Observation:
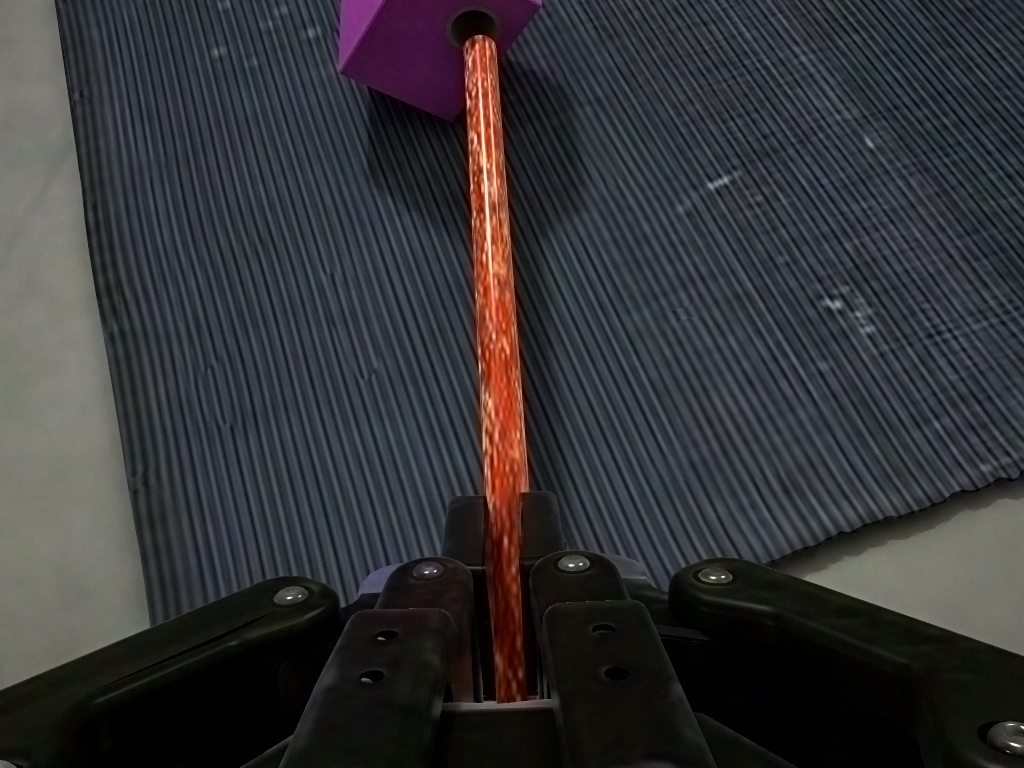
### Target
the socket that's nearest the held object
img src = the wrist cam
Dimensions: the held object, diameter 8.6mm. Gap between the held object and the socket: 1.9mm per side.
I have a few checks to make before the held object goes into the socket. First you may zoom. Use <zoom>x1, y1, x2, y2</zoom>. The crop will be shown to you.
<zoom>420, 0, 550, 130</zoom>
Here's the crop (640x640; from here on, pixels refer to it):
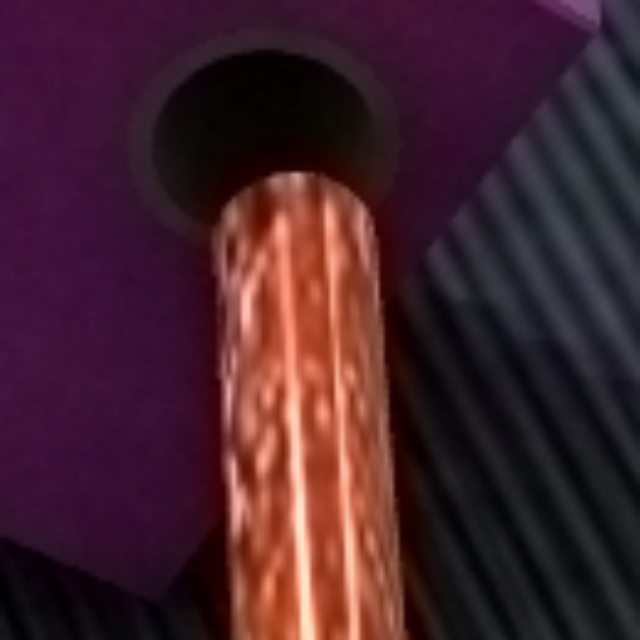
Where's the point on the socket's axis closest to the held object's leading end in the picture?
[273, 268]
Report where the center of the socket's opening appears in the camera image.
[264, 146]
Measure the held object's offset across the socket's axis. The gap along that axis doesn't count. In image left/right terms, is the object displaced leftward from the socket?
No
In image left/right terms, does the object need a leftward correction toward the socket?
Yes
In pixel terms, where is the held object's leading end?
[294, 235]
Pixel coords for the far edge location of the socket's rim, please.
[272, 239]
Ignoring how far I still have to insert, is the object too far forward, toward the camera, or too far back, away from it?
It's too far forward.
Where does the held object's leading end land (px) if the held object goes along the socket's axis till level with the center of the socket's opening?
[284, 113]
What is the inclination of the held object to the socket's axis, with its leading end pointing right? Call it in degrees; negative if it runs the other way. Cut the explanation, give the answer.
1
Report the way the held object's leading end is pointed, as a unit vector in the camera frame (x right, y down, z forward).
[-0.06, -0.85, 0.53]
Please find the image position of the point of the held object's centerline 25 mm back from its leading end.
[314, 560]
